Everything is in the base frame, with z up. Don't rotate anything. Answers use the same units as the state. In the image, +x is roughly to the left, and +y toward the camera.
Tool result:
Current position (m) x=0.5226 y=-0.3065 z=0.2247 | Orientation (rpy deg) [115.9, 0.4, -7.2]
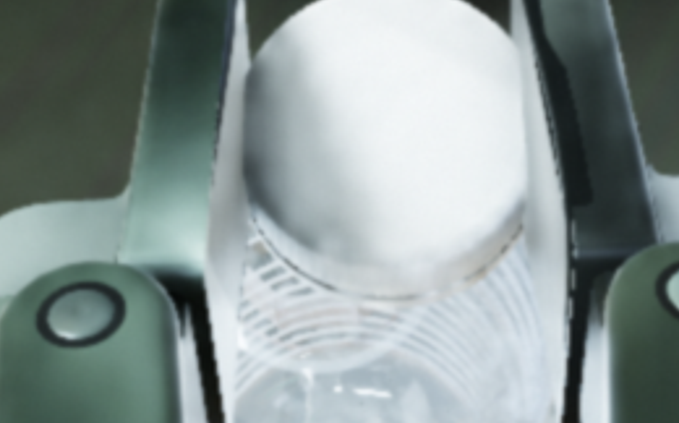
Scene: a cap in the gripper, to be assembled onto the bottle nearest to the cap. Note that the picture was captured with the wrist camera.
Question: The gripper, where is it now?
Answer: x=0.5226 y=-0.3065 z=0.2247

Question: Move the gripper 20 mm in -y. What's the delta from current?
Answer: x=0.0000 y=-0.0200 z=0.0000

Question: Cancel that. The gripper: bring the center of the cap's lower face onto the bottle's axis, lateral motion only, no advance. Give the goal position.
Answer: x=0.5304 y=-0.3111 z=0.2247
